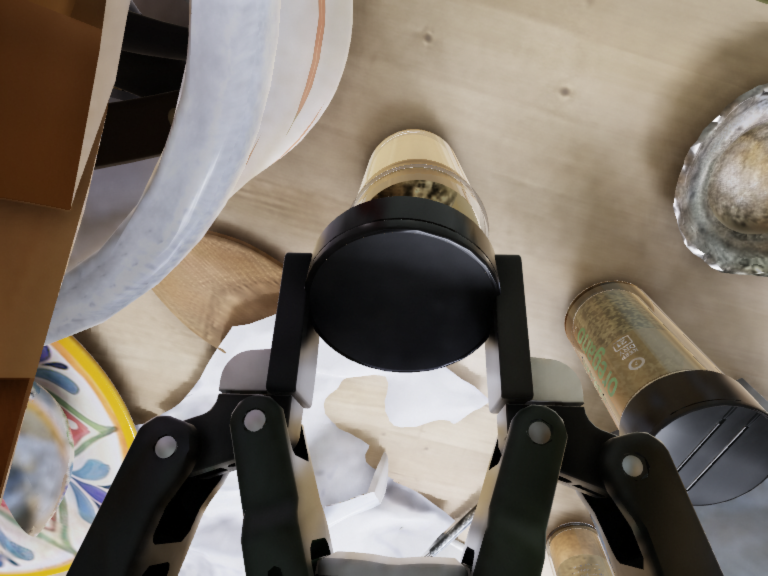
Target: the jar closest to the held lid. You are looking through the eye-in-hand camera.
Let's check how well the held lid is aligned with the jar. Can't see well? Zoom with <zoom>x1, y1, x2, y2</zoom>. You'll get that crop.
<zoom>290, 60, 630, 400</zoom>
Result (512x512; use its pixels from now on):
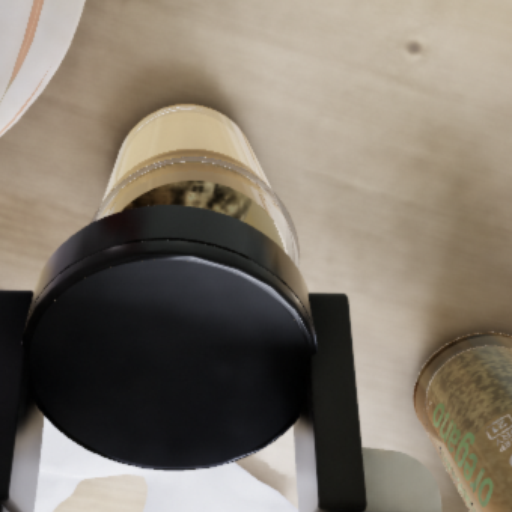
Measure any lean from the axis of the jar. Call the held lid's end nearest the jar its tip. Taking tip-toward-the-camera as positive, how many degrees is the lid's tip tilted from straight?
15.1 degrees
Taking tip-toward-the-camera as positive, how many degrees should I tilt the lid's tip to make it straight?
-15.1 degrees
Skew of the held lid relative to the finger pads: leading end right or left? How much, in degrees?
Right, 0.4°
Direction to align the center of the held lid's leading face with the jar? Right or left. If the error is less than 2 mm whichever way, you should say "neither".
Right
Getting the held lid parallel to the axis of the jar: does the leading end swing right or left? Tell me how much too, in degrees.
Left, 2.4°
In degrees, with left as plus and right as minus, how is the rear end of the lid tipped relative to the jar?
+2.4°
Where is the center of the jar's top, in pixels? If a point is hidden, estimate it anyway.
(191, 277)
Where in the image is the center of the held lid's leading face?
(170, 327)
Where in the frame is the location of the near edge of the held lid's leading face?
(164, 203)
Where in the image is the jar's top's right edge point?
(300, 274)
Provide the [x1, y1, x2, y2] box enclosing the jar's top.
[84, 170, 300, 373]
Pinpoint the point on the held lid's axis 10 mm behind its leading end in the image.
(168, 363)
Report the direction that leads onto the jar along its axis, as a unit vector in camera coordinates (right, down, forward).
[0.04, -0.42, 0.91]
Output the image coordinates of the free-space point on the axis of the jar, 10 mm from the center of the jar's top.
(192, 294)
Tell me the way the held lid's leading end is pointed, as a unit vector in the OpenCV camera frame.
[0.07, -0.65, 0.76]
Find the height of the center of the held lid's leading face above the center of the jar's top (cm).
2.65 cm
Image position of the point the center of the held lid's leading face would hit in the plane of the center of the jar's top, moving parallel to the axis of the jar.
(171, 276)
